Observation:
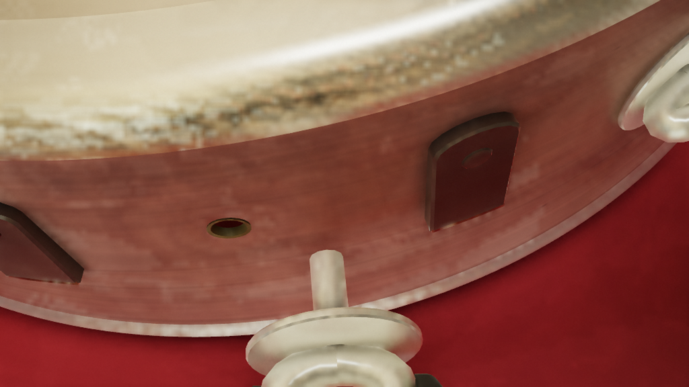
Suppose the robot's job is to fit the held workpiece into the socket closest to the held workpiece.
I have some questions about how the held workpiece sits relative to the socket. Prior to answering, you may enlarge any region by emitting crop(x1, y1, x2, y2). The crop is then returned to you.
crop(150, 47, 490, 387)
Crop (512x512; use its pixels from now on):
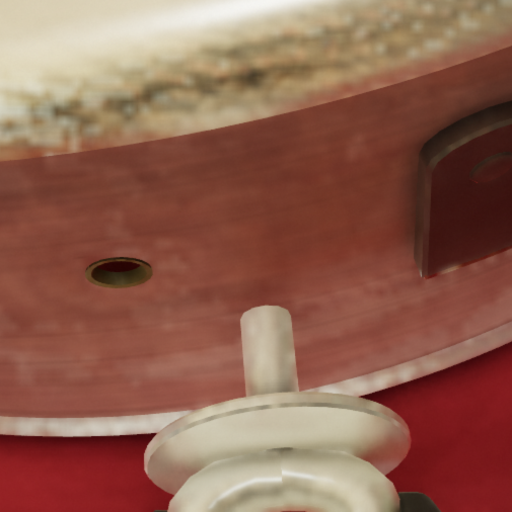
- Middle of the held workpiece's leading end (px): (265, 317)
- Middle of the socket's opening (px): (119, 274)
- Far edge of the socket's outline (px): (121, 285)
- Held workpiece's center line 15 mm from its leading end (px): (277, 445)
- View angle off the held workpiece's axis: 61 degrees
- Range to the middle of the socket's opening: 12.9 cm
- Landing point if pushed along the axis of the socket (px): (258, 239)

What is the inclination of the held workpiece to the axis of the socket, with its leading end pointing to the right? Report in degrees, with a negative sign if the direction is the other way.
0

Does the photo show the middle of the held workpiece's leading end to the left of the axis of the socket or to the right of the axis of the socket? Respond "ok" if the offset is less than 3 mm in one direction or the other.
Right

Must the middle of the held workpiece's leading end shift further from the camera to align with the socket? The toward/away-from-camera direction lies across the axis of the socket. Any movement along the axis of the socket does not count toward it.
Yes

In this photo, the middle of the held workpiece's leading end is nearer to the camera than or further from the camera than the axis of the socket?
Nearer

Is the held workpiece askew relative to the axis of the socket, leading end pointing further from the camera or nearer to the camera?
Further
